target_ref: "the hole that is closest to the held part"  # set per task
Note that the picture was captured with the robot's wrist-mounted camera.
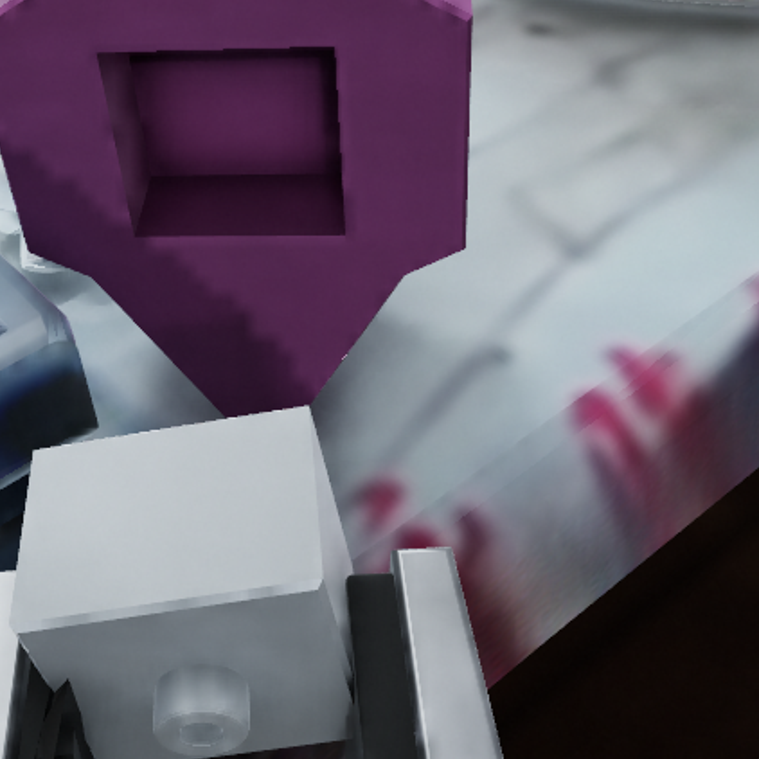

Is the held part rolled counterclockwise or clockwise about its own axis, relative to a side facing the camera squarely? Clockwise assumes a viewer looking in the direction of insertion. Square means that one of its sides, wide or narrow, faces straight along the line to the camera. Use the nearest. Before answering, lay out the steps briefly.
Across its leading end, its midline runs from [76, 527] to [332, 487]
Square to the camera, that would run from [70, 508] to [333, 507]
So it's rolled about 14° counterclockwise
=> Counterclockwise
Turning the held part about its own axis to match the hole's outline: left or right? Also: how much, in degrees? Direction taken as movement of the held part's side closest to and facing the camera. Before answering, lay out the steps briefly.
Across its leading end, its midline runs from [76, 527] to [332, 487]
Matched to the hole, that would run from [72, 518] to [333, 497]
So it's rolled about 6° left
=> Right, 6 deg
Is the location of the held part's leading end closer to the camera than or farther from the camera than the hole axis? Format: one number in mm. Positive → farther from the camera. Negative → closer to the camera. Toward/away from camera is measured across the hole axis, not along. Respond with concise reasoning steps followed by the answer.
Leading end at [202, 507], hole at [227, 148]
Gap along the axis ≈ 36.0 mm
Pushed straight in, it lands at [256, 186]
Its miss has a component of 32.3 px farther from the camera
Scale that way ≈ 8.95 px/mm
Offset = 32.3 / 8.95 = 3.6 mm
=> 3.6
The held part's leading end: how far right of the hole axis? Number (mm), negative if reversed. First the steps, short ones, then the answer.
Leading end at [202, 507], hole at [227, 148]
Gap along the axis ≈ 36.0 mm
Pushed straight in, it lands at [256, 186]
Its miss has a component of 35.6 px right
Scale that way ≈ 11.18 px/mm
Offset = 35.6 / 11.18 = 3.2 mm
=> 3.2
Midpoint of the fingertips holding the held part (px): [222, 654]
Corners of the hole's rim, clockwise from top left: [96, 52], [334, 46], [345, 235], [134, 236]
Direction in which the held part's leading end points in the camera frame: [-0.04, -0.66, 0.75]
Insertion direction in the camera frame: [0.09, -0.65, 0.75]
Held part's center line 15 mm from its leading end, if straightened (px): [168, 715]
